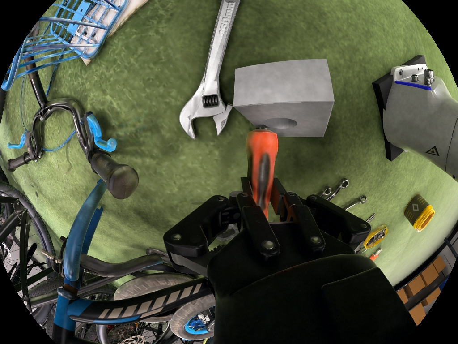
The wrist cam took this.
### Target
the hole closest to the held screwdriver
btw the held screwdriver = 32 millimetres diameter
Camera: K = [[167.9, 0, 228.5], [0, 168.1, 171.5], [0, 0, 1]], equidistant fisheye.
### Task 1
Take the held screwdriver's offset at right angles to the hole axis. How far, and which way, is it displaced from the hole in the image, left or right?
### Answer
17.4 mm left

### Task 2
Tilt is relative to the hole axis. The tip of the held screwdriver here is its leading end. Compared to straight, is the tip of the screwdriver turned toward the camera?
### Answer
Yes
